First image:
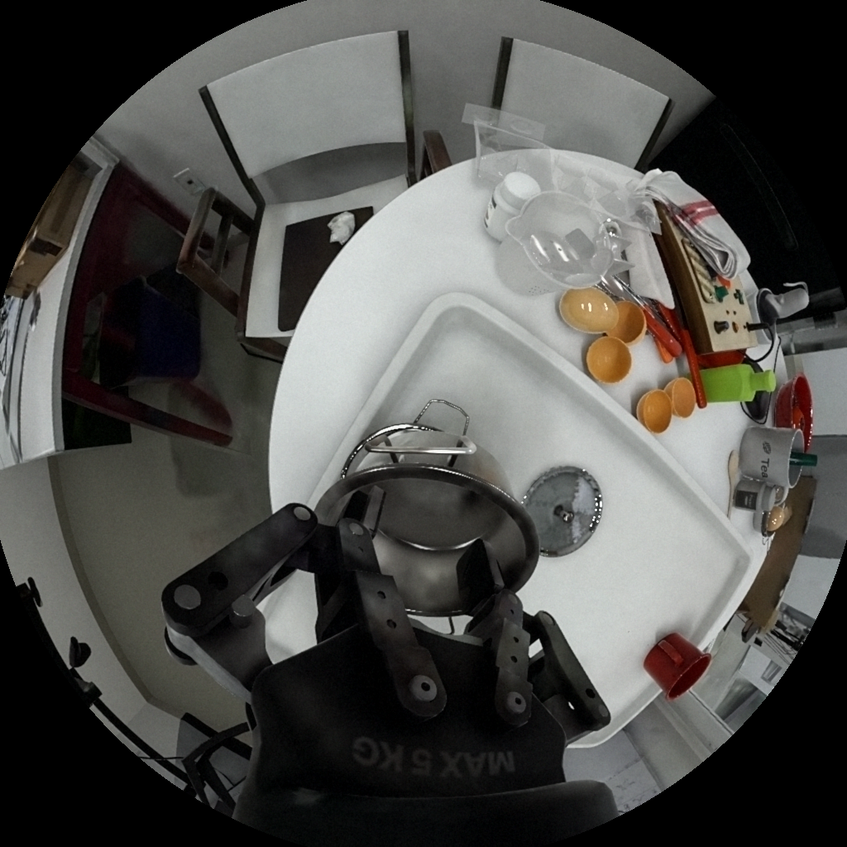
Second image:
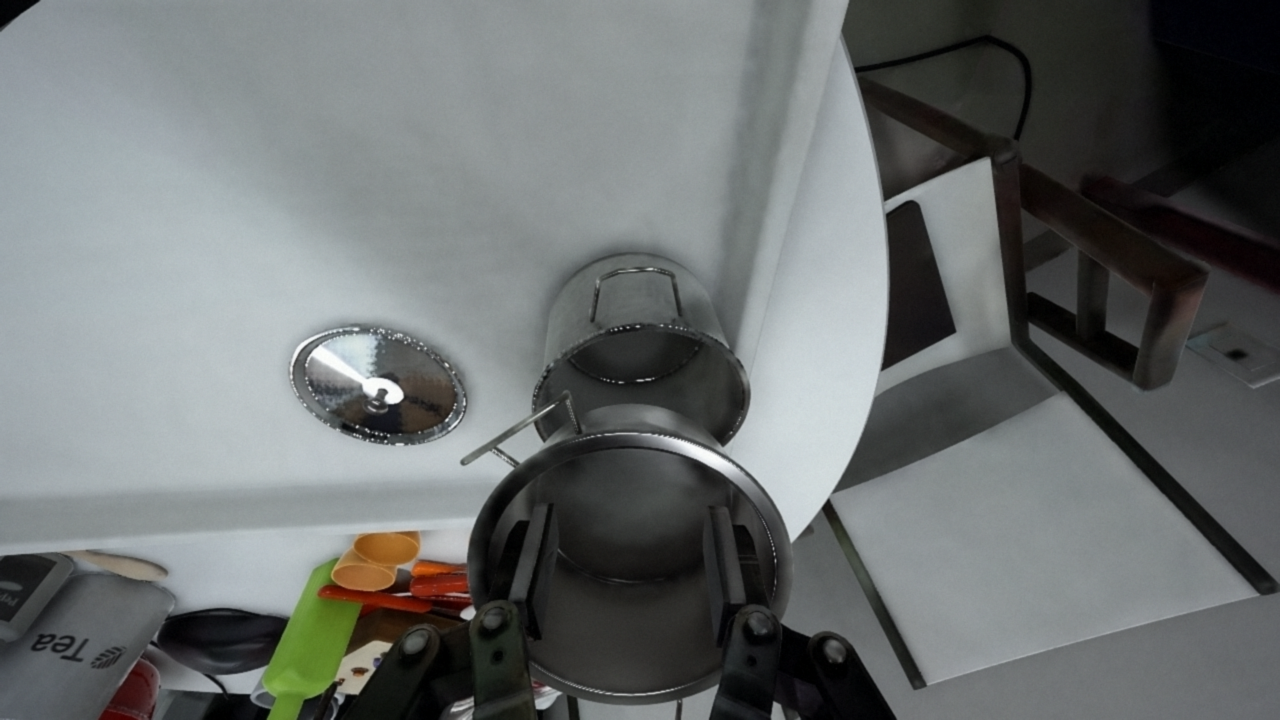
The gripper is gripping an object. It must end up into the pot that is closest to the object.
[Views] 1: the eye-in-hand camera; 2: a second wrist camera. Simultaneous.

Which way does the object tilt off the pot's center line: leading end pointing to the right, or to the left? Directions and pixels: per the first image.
Right
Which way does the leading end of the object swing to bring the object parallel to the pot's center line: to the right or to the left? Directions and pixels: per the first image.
Left
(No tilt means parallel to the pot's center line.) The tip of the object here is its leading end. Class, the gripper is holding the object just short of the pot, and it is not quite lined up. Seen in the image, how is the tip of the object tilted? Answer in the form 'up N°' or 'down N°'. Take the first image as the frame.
up 24°
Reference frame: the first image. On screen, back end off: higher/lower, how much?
Lower, 24°
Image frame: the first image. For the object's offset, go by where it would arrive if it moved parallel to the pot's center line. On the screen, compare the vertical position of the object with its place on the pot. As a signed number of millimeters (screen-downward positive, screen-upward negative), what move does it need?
+8 mm
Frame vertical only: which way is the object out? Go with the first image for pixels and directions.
Toward the top
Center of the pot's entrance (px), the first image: (409, 496)
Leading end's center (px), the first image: (432, 498)
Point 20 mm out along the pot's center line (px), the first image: (408, 505)
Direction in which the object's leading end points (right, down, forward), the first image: [0.13, -0.42, 0.90]
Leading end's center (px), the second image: (632, 500)
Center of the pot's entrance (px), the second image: (643, 413)
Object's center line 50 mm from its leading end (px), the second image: (629, 594)
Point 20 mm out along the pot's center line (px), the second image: (648, 449)
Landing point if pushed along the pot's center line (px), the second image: (627, 435)
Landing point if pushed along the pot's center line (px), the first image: (430, 484)
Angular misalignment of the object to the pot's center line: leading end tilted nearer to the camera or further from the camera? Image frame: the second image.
Further
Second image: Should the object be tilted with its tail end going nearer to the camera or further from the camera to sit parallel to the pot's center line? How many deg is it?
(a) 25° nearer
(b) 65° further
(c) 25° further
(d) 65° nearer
c
